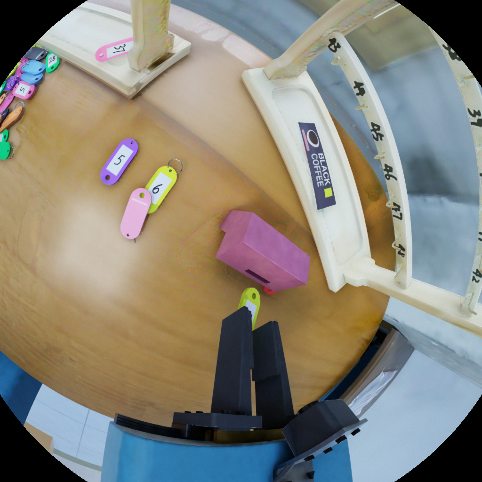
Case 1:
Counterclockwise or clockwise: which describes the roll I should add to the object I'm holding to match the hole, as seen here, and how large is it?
Counterclockwise, 17.3°.

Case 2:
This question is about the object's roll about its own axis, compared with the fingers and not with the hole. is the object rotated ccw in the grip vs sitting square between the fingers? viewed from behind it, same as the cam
no
